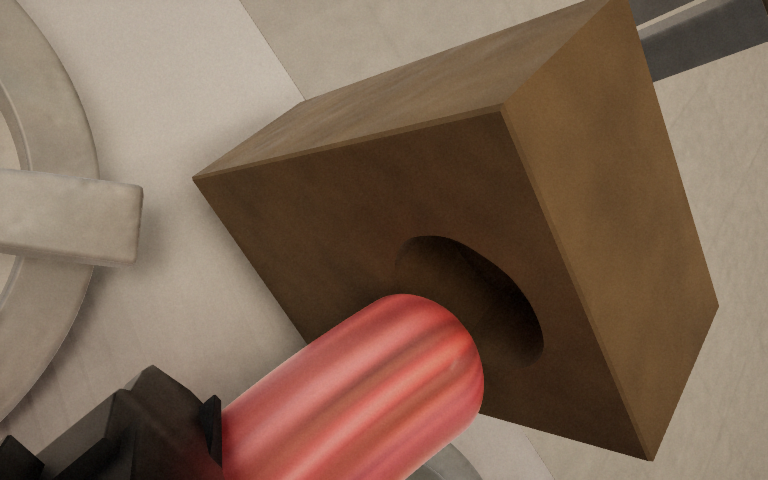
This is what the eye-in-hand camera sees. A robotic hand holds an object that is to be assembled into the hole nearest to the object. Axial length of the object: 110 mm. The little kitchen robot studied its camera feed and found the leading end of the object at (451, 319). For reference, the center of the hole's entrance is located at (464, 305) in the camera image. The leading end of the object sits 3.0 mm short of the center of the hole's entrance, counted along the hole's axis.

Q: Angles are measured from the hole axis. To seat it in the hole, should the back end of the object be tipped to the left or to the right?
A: right
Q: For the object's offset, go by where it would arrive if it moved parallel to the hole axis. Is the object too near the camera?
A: No
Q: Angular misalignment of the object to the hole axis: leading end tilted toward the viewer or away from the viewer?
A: Toward
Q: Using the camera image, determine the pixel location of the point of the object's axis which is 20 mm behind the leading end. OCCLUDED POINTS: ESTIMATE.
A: (373, 403)
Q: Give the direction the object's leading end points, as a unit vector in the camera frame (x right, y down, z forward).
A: [0.69, -0.65, 0.33]
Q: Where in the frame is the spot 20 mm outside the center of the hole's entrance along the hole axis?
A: (398, 388)
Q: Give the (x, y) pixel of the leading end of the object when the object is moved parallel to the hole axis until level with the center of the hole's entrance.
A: (460, 308)
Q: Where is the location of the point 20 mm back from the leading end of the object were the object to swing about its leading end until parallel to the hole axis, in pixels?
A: (384, 404)
